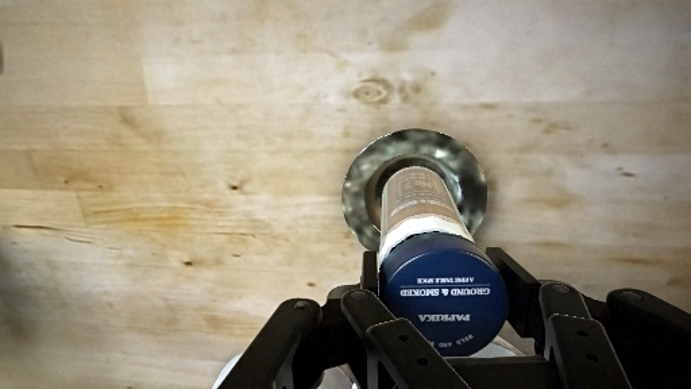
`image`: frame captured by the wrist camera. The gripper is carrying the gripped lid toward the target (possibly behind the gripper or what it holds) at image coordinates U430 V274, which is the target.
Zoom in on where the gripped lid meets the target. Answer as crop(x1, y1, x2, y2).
crop(320, 179, 530, 389)
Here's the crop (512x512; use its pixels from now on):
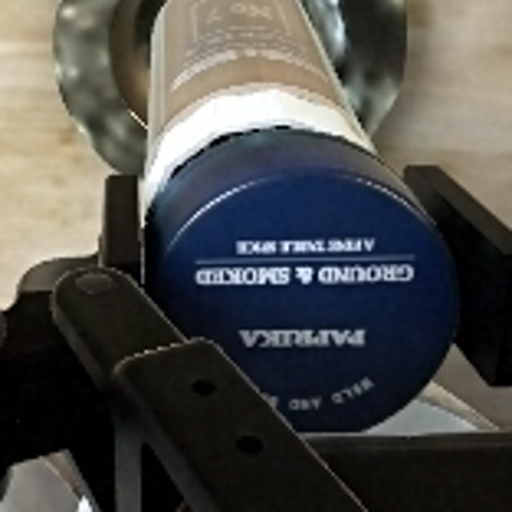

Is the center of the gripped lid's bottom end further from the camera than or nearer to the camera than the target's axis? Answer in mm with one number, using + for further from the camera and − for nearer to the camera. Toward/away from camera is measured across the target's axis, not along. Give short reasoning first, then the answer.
Leading end at x=281, y=264, target at x=268, y=231
Gap along the axis ≈ 5.9 mm
Pushed straight on, it lands at x=277, y=245
Its miss has a component of 16.1 px further from the camera
Scale that way ≈ 4.74 px/mm
Offset = 16.1 / 4.74 = 3.4 mm
Final answer: 3.4

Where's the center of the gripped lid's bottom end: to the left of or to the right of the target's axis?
Right

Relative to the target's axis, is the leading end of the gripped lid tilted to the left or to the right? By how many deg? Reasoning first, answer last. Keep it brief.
Leading end at x=281, y=264
10 mm back along its center line: x=294, y=294
If it were straight, that would be at x=289, y=298
The difference has a component of 5.3 px to the right
At about 6.07 px/mm, that's 5.3 / 6.07 = 0.9 mm
Its tail end leans asin(0.9 / 10) = 5° that way, so its leading end points to the left
Final answer: 5° left

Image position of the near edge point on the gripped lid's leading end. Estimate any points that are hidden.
x=250, y=132

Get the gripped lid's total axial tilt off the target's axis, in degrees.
6
